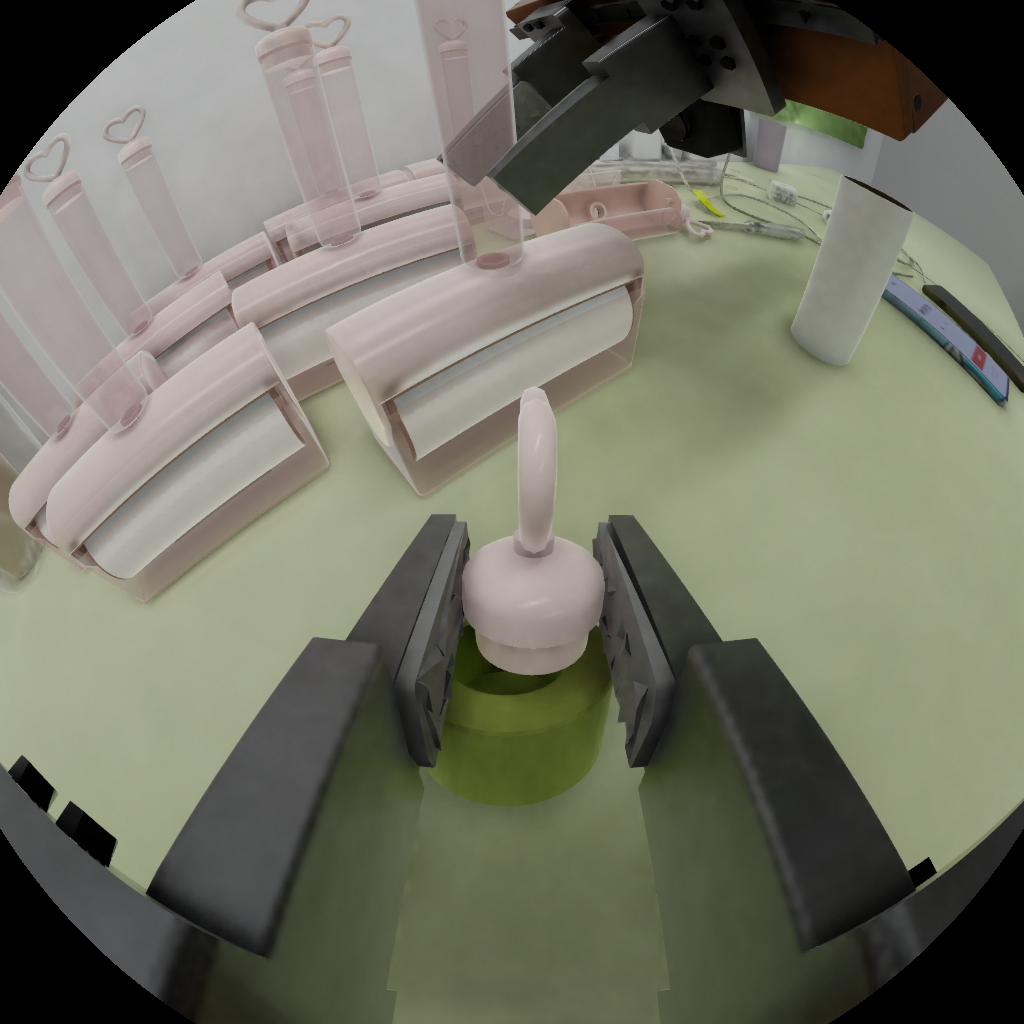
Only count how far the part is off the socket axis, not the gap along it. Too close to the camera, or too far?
Too close.
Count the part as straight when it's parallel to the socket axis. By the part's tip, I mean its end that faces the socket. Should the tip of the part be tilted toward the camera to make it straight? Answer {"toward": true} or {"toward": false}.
{"toward": true}
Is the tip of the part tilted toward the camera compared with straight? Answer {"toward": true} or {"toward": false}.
{"toward": false}
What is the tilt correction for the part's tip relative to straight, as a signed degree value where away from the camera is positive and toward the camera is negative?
-4°
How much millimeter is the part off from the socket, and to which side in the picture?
4.4 mm to the right
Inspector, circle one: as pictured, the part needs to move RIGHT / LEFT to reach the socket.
Left
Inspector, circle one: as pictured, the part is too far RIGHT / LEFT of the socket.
Right
